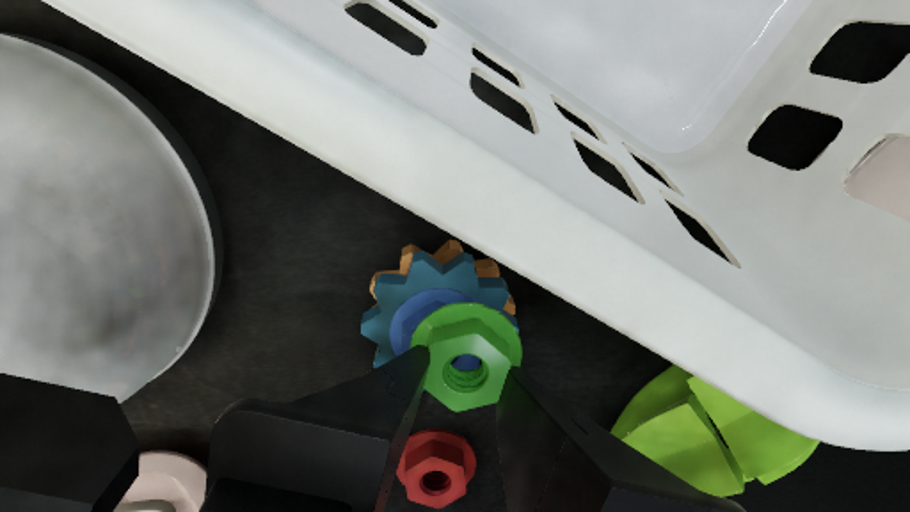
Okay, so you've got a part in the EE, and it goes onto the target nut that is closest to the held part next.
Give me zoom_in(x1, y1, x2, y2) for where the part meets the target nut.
zoom_in(350, 250, 550, 450)
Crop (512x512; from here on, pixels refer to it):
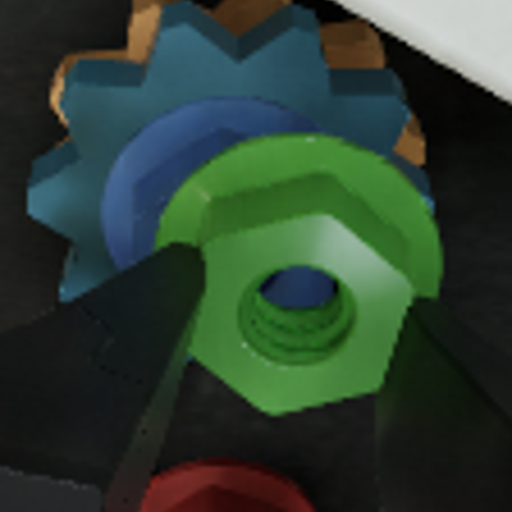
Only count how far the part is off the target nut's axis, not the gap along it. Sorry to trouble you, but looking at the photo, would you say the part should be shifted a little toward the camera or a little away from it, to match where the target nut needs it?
away
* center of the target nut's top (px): (232, 262)
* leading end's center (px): (297, 259)
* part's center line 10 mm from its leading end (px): (296, 305)
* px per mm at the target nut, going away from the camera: 7.0
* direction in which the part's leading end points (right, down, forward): [0.02, -0.37, 0.93]
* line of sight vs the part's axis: 31°
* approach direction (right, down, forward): [-0.04, -0.37, 0.93]
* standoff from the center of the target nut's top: 6 mm
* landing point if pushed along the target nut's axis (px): (294, 232)
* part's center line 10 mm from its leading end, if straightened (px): (301, 306)
